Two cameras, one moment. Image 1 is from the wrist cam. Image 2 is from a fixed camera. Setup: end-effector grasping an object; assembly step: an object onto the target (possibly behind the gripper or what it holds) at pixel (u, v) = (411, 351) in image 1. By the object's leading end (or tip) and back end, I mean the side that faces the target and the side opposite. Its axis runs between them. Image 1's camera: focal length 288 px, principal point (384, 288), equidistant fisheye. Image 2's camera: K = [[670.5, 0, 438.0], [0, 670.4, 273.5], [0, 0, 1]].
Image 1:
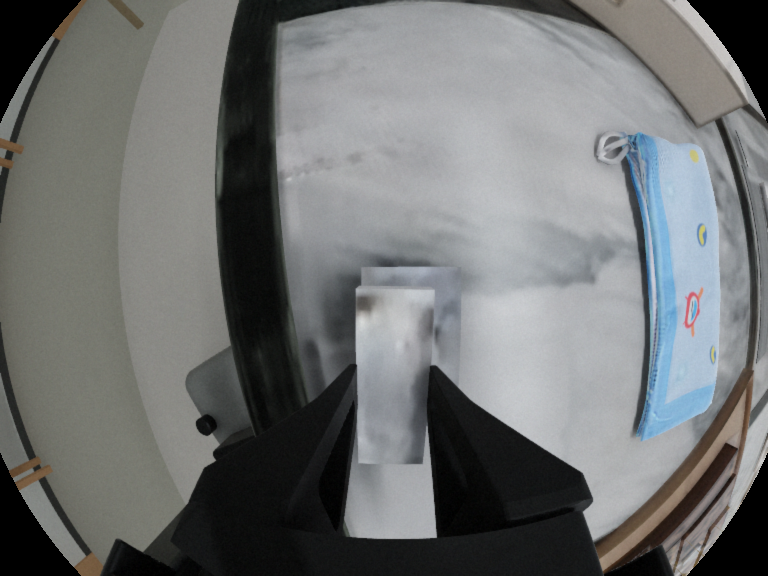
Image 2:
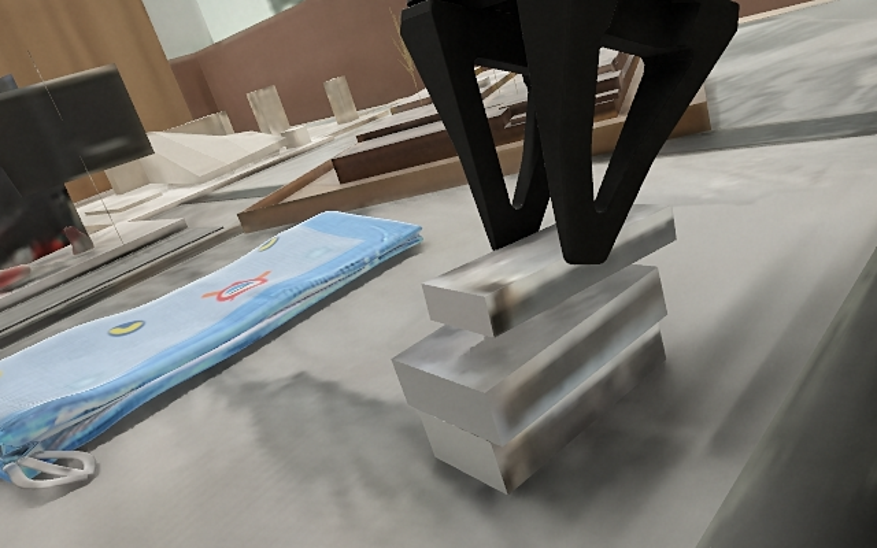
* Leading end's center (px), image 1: (392, 377)
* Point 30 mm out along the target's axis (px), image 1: (418, 371)
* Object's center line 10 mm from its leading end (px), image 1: (392, 387)
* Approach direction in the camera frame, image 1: [0.02, -0.02, 1.00]
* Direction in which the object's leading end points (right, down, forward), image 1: [0.02, -0.10, 0.99]
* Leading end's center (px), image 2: (558, 278)
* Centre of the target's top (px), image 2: (525, 312)
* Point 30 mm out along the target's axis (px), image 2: (499, 224)
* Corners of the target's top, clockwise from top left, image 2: (389, 359), (553, 255), (659, 266), (484, 394)
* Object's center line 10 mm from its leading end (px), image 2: (553, 247)
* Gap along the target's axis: 8 mm
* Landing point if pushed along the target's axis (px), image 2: (565, 302)
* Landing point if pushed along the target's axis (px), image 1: (392, 371)

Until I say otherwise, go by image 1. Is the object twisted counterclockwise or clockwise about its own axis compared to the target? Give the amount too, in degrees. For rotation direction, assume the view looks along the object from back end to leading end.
1° clockwise

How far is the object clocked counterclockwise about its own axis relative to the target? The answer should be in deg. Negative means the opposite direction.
-1

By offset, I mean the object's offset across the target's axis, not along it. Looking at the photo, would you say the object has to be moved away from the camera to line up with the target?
No

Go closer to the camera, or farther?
Closer.

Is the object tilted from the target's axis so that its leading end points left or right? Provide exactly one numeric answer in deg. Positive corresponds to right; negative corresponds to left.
1

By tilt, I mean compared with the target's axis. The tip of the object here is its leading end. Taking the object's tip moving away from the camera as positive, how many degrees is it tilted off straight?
-5°

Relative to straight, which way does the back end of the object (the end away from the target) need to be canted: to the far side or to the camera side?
Camera side

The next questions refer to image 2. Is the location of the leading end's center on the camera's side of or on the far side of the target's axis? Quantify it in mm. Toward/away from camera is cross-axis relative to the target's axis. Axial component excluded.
0 mm
